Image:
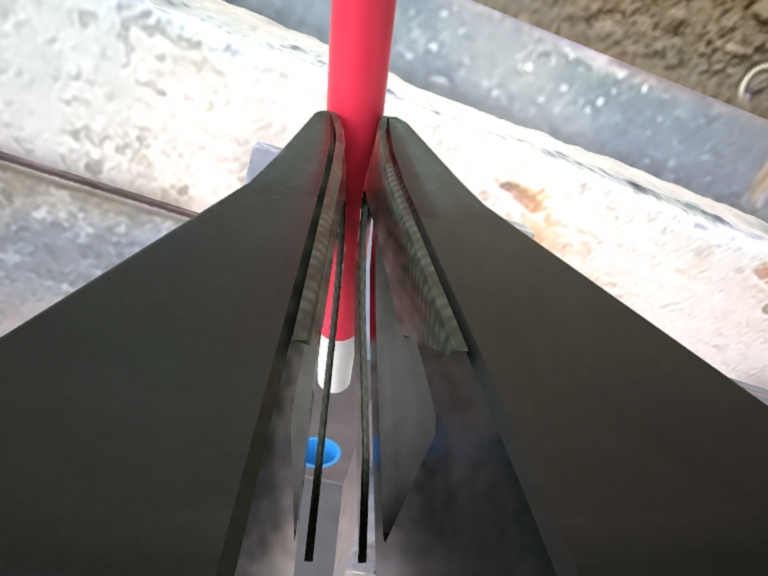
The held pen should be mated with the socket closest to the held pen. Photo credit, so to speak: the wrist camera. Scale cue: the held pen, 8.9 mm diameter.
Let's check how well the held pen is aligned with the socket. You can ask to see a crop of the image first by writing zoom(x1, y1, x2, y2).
zoom(210, 270, 460, 520)
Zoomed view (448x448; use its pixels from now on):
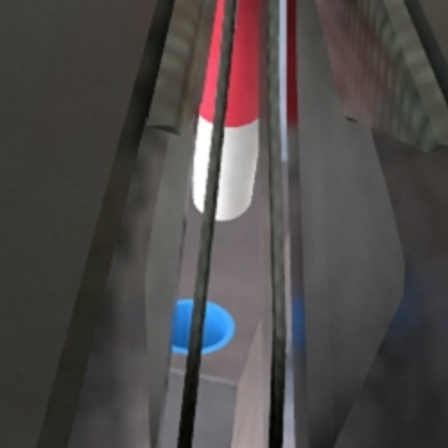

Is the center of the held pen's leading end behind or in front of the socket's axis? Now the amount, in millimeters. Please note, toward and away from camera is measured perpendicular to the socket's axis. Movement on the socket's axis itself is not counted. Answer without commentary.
Behind, 3 mm

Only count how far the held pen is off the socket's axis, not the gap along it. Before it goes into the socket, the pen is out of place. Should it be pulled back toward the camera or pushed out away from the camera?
Pulled back

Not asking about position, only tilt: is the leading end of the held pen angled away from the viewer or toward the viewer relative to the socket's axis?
Away

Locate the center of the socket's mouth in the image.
[192, 325]

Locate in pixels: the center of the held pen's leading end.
[221, 200]

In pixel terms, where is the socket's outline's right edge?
[227, 327]

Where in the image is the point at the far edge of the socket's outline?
[194, 303]

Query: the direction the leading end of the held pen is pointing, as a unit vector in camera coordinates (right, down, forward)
[-0.11, 0.72, 0.68]

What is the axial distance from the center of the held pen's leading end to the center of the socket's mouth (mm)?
19 mm

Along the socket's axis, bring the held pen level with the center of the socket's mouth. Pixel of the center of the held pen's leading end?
[211, 314]

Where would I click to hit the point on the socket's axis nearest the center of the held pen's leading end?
[202, 209]

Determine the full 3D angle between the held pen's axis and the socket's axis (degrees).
21 degrees
